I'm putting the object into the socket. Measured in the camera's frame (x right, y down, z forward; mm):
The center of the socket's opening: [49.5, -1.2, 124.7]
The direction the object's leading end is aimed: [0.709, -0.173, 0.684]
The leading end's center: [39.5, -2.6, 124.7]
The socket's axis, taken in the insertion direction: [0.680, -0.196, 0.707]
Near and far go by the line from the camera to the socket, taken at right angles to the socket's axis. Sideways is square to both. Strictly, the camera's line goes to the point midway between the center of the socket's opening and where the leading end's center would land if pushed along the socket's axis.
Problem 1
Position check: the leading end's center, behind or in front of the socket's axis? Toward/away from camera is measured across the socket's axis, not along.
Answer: Behind

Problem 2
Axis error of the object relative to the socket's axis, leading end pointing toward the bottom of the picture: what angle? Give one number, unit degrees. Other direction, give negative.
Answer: 2

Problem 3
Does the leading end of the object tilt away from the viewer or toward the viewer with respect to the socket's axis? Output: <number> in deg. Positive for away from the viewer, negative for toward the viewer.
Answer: -1

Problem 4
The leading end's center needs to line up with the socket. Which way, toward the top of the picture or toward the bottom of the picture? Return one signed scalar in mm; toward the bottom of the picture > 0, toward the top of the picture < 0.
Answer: 5.2
